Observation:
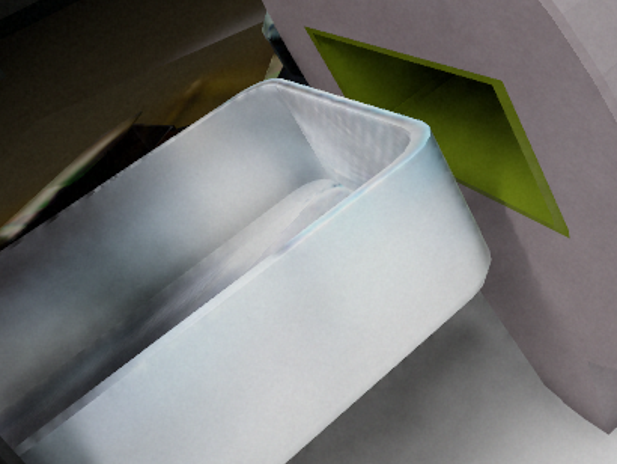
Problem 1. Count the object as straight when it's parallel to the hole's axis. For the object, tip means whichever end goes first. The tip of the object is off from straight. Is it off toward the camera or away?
away

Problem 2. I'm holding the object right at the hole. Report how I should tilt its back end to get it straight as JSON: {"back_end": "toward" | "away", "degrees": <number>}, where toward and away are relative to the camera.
{"back_end": "away", "degrees": 4}

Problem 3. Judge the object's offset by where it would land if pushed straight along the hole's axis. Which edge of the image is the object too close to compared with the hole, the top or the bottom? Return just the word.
bottom

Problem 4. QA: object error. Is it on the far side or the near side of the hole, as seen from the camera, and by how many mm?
Near side, 1.8 mm
